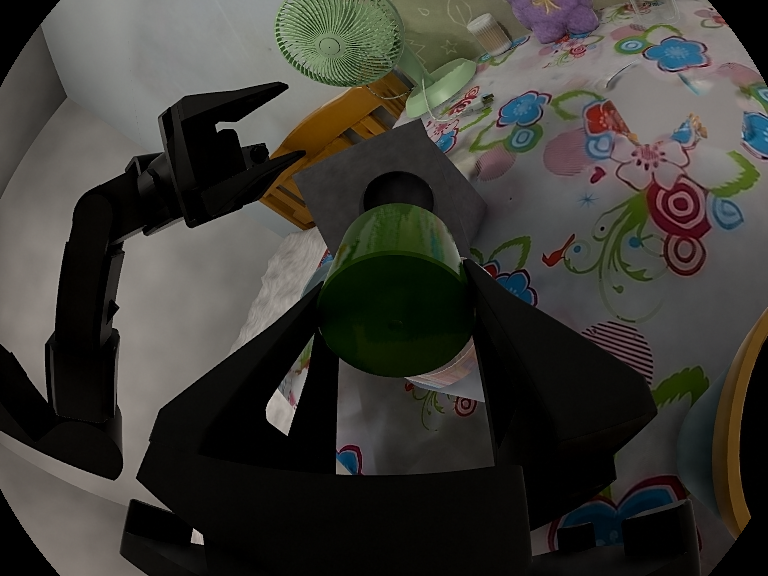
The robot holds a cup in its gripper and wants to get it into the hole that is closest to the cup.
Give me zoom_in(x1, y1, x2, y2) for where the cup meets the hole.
zoom_in(280, 130, 510, 360)
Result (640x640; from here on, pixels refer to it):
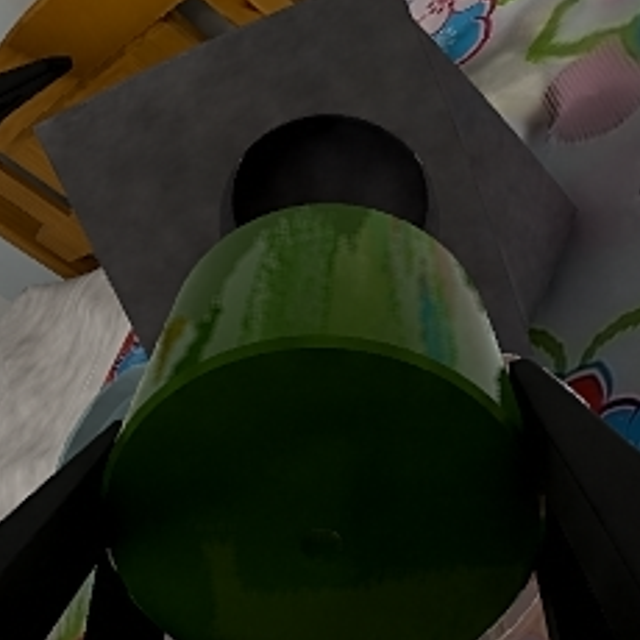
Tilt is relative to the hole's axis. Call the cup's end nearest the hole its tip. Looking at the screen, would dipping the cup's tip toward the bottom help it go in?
Yes
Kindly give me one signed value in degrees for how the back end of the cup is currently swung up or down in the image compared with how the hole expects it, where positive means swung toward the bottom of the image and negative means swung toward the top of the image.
+5.4°
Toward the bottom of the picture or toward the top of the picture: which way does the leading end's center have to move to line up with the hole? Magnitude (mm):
6.7 mm up
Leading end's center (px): [328, 361]
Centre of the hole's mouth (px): [329, 224]
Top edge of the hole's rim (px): [330, 114]
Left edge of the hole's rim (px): [218, 223]
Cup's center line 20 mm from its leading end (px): [326, 427]
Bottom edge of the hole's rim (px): [327, 328]
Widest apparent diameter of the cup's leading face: 324 px
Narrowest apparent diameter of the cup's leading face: 288 px
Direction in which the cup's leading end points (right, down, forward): [0.06, -0.54, 0.84]
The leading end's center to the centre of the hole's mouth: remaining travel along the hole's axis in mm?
Hard to tell from nearly end-on: about 60 to 81 mm. A look from the side would help.
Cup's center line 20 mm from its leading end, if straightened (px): [328, 415]
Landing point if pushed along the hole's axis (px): [330, 251]
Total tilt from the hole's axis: 5.4°
